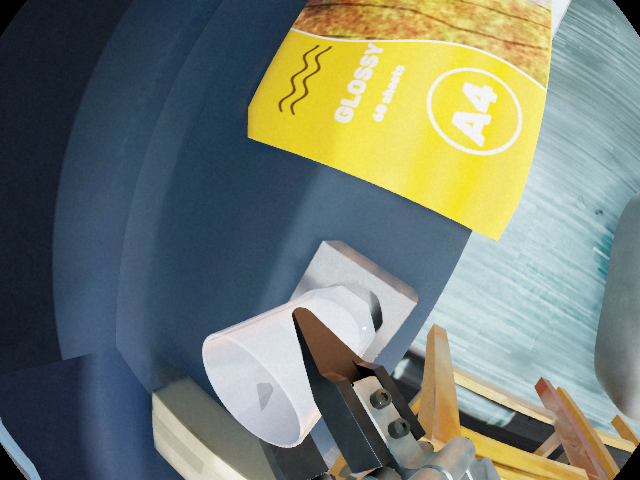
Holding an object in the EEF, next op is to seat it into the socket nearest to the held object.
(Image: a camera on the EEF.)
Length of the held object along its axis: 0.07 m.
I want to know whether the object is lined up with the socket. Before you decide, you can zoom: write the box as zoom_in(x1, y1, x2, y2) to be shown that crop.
zoom_in(160, 230, 410, 480)
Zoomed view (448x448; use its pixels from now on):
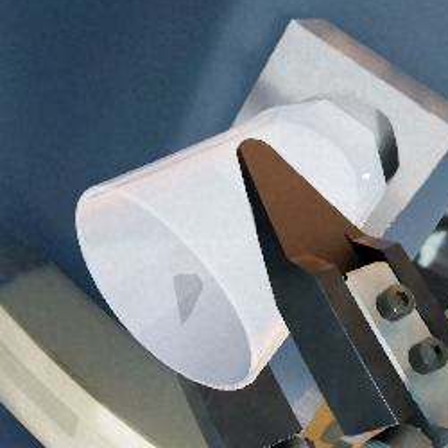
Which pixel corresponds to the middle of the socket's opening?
(337, 151)
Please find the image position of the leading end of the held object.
(323, 161)
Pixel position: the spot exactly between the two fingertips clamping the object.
(205, 199)
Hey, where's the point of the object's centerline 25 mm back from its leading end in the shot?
(277, 200)
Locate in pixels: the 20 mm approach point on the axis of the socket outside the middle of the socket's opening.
(319, 168)
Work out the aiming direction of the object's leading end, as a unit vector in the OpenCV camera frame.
[0.54, -0.18, 0.82]
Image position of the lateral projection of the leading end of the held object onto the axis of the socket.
(307, 177)
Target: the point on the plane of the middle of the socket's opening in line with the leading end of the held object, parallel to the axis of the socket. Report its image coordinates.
(350, 137)
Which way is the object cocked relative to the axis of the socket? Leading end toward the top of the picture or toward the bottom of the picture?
up
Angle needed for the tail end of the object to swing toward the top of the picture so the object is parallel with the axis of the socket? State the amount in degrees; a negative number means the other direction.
10
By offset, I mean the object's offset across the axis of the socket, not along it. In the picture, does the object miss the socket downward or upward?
It misses upward in the picture.
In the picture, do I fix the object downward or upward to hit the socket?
Fix it downward in the picture.
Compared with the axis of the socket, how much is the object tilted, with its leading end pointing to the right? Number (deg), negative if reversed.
9
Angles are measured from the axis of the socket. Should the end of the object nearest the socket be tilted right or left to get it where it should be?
left
